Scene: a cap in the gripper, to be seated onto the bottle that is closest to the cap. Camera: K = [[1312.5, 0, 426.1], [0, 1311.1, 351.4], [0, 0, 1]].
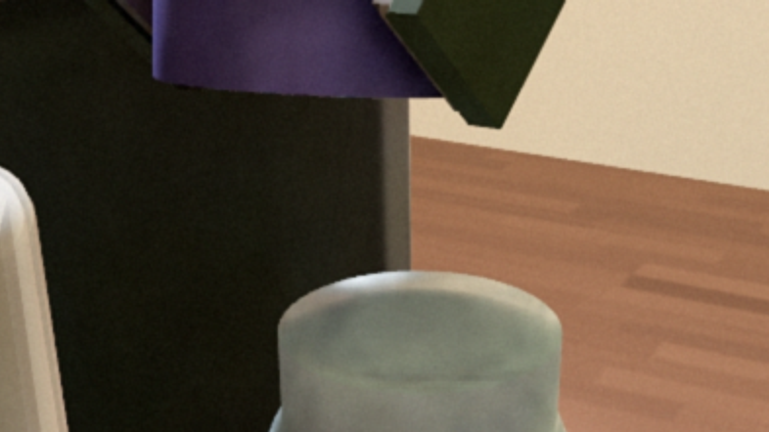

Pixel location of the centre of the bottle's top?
(420, 326)

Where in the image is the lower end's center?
(315, 85)

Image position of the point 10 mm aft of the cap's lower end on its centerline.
(317, 7)

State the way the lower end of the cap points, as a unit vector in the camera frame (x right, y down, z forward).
[-0.05, 0.97, 0.25]

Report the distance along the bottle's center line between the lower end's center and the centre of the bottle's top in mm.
28.9 mm

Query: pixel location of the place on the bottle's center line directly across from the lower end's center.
(421, 114)

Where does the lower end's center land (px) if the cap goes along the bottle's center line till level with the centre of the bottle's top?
(321, 285)

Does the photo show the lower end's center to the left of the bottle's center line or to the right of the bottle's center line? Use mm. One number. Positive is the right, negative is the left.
-13.5

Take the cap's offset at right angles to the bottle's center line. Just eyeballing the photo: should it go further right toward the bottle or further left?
It should go further right.

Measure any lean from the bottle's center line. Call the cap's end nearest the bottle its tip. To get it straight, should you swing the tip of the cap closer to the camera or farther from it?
farther

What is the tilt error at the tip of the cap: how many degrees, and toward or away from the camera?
12° toward the camera

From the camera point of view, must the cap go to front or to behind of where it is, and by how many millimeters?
To front, 14.1 mm

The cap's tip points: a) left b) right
a
